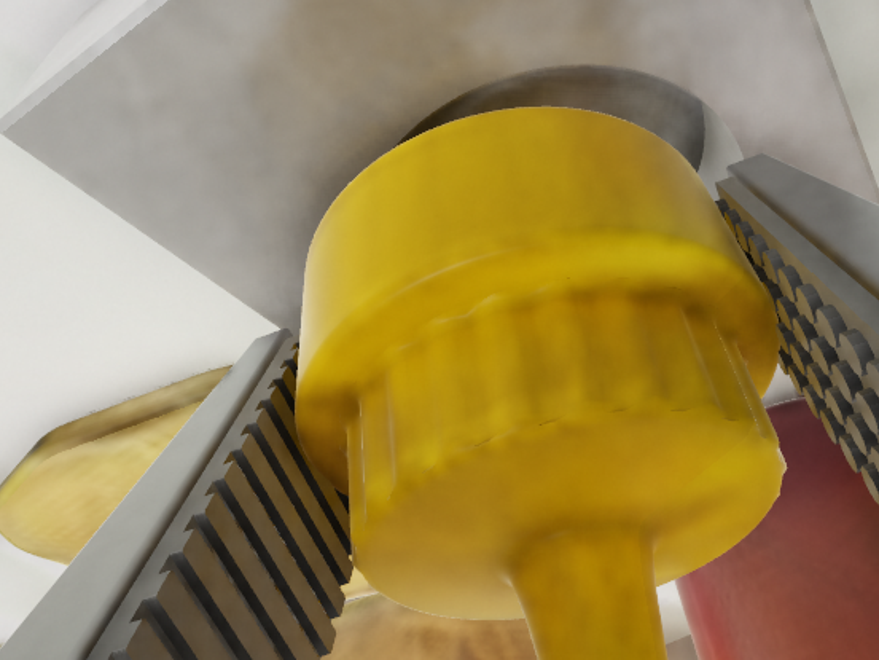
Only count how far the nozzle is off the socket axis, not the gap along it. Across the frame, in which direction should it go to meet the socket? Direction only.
right
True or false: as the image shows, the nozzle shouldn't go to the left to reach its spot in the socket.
True
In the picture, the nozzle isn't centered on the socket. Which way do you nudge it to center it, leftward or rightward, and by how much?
Rightward, 6 mm
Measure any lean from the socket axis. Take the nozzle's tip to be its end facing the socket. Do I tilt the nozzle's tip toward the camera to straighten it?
No.
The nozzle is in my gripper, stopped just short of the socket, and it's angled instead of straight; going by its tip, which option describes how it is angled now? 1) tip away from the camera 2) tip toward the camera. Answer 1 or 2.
2
